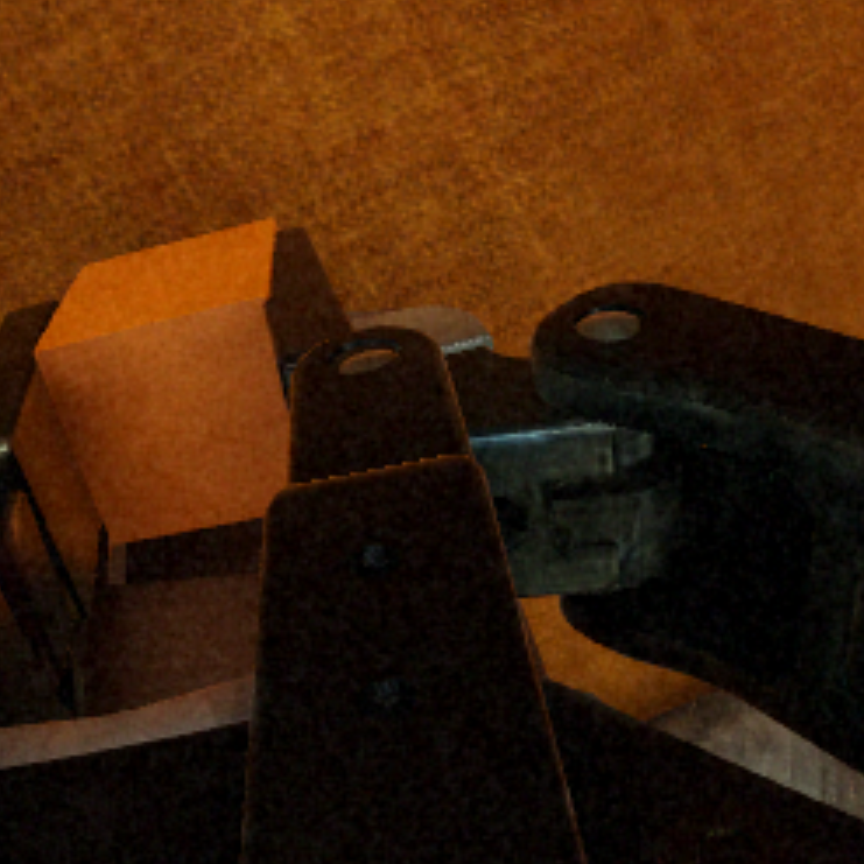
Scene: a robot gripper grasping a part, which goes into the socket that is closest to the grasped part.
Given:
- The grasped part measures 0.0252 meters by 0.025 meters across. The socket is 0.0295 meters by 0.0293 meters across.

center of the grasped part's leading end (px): (224, 466)
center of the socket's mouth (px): (224, 491)
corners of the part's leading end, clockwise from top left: (143, 434), (322, 395), (327, 505), (112, 546)
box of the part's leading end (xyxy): [112, 395, 327, 546]
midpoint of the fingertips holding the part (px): (183, 343)
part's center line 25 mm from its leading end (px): (163, 280)
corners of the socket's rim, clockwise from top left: (112, 429), (321, 412), (357, 563), (107, 585)
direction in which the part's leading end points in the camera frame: [0.25, 0.85, 0.47]
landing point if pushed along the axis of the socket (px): (227, 501)
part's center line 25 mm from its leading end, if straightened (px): (212, 287)

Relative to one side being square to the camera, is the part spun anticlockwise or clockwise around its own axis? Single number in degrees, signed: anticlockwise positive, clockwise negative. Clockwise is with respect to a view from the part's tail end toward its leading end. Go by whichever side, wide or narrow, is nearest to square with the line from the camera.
-14

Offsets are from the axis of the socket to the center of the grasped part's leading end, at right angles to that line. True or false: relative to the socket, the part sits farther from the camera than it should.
False

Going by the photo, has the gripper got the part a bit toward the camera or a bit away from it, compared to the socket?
A bit toward the camera, 1.9 mm.

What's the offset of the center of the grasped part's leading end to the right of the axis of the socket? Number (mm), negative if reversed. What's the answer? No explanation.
0.3

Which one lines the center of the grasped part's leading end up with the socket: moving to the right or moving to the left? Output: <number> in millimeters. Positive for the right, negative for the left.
-0.3

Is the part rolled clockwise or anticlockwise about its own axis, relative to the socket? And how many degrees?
clockwise, 6°

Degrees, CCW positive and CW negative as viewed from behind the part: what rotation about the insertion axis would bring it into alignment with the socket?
6°

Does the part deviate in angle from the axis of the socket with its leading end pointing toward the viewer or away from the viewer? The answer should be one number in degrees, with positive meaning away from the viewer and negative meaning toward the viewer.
-10

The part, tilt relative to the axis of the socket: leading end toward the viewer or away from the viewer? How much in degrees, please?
toward, 10°
